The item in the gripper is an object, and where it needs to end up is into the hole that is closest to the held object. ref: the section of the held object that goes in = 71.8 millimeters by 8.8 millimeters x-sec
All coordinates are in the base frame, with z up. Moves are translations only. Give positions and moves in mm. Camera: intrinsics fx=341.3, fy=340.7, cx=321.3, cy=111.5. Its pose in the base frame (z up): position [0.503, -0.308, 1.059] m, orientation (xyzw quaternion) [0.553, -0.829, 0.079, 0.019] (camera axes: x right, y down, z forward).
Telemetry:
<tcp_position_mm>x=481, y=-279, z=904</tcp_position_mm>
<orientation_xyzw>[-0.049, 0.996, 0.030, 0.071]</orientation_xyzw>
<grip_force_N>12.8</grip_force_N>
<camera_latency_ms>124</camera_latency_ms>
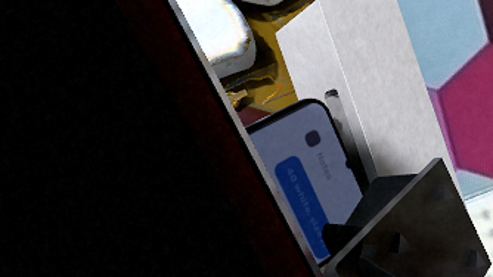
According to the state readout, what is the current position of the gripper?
x=481, y=-279, z=904

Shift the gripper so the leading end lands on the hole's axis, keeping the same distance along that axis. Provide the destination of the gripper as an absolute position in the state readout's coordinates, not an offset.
x=479, y=-277, z=899
